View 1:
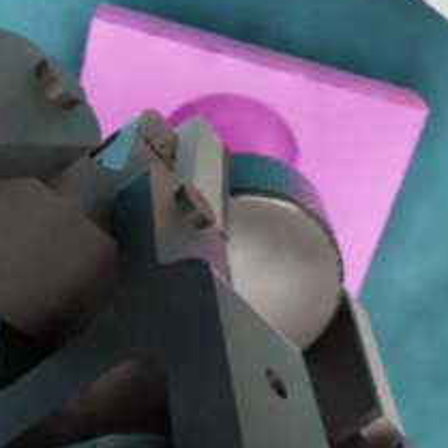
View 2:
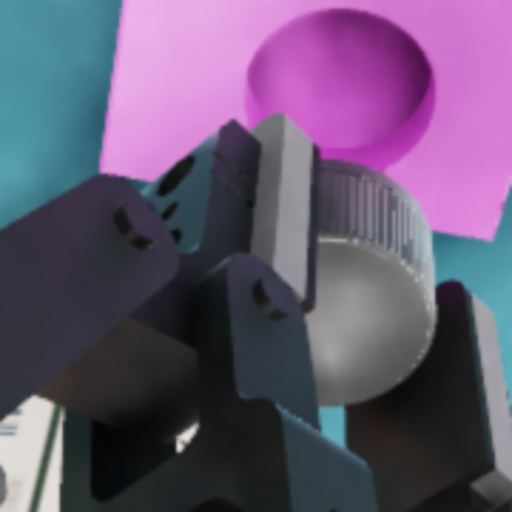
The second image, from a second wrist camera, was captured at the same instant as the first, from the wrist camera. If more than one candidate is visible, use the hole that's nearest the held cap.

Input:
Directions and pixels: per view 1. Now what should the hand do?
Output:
Swing the held cap's back end 2.1° further from the camera, pivoting on its leading end. Move the held cap 3 mm to the left and 3 mm further from the camera. Then slide it straight in.
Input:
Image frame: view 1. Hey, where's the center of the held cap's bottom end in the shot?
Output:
[240, 239]
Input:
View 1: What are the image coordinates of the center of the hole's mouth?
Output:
[225, 167]
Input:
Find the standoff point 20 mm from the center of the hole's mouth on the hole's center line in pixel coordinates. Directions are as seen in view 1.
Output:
[224, 206]
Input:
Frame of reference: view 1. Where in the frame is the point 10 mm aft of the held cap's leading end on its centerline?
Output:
[242, 265]
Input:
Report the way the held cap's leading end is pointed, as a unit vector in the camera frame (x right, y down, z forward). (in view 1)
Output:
[-0.07, -0.45, 0.89]
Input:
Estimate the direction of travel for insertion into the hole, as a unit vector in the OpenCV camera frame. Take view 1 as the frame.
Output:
[-0.04, -0.48, 0.88]
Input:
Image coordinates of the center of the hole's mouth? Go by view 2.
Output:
[339, 96]
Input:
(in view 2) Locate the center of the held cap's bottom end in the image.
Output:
[324, 248]
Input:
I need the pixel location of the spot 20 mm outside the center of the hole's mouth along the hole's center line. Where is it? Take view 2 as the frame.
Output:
[340, 159]
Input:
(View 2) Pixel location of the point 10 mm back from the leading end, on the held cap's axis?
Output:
[322, 292]
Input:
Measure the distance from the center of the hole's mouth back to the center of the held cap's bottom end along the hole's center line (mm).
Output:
39 mm
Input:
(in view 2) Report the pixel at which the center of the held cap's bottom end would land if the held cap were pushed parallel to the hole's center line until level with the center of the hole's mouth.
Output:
[324, 112]
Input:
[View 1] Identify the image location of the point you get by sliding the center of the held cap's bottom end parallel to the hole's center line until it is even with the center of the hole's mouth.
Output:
[238, 154]
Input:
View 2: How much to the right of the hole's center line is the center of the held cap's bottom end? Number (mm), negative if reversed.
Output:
-3
